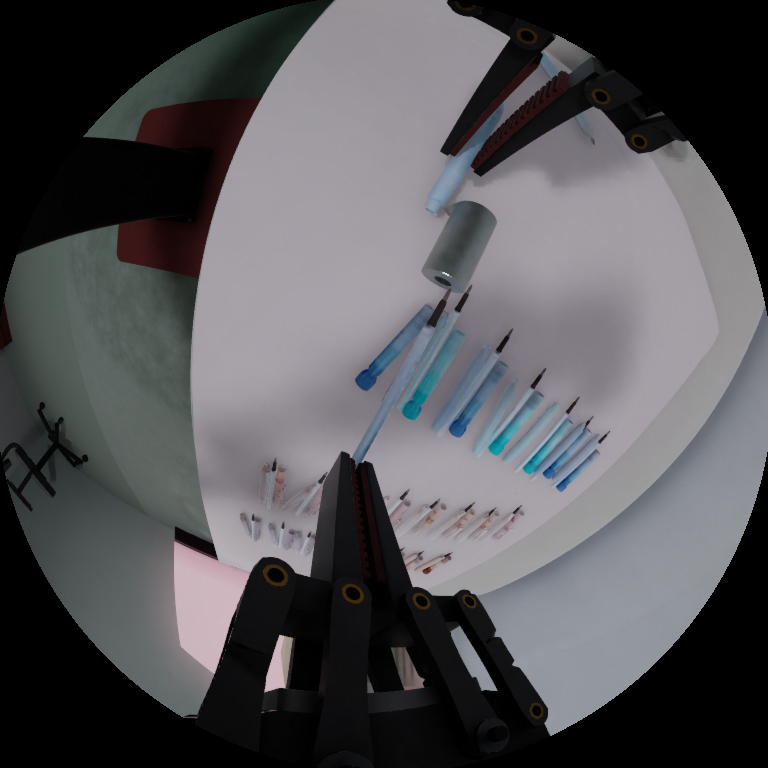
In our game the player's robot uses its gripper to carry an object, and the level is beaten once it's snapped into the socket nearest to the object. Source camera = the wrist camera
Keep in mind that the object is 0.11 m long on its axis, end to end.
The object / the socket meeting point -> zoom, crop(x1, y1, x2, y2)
crop(400, 260, 500, 360)
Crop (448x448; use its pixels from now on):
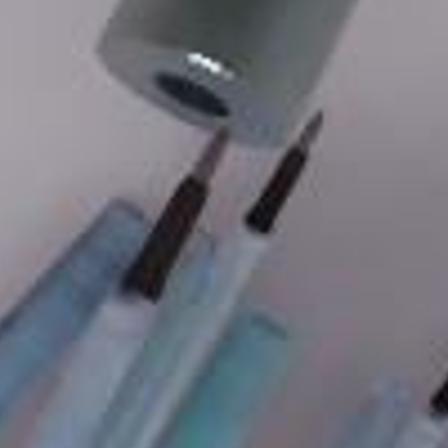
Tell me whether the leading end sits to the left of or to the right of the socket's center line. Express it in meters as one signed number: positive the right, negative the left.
0.005
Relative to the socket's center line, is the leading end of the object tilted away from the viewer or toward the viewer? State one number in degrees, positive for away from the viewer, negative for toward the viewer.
1
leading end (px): [227, 127]
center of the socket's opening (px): [191, 95]
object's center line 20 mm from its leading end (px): [140, 288]
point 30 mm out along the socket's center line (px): [66, 340]
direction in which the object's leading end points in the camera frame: [0.47, -0.87, -0.13]
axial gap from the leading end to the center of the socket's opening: 0.002 m
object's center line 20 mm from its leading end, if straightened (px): [144, 291]
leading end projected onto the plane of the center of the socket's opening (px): [234, 114]
